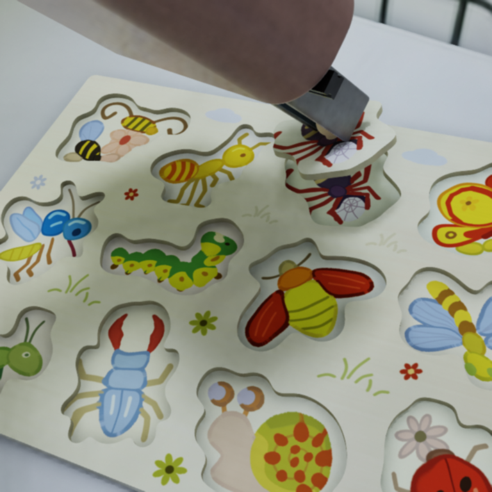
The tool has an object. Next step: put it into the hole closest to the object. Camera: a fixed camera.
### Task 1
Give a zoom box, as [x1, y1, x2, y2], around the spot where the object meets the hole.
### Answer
[260, 30, 490, 260]
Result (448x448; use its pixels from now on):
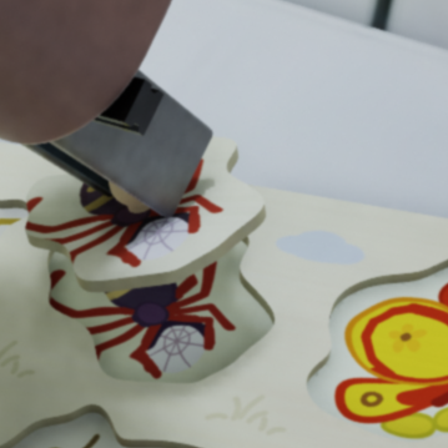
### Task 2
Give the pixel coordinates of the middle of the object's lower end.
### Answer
(138, 212)
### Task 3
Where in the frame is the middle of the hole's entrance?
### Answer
(156, 289)
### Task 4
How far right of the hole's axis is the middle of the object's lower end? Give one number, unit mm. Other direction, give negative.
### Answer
-4.6
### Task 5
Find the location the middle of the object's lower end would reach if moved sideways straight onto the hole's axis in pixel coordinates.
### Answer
(157, 208)
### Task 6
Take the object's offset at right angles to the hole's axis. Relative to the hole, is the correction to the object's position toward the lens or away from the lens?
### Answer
Away from the lens
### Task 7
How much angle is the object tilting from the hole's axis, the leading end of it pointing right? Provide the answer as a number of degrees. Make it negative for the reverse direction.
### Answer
11
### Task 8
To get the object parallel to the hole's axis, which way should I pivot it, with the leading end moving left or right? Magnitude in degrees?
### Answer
11° left
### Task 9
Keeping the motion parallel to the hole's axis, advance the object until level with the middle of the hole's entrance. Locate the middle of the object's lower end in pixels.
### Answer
(139, 293)
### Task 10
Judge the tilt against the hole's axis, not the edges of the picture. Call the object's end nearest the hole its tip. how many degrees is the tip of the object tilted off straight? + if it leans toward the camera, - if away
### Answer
+11°
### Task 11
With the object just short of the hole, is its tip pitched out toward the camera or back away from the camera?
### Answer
Out toward the camera
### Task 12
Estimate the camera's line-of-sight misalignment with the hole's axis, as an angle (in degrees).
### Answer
43
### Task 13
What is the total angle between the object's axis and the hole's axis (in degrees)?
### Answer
16
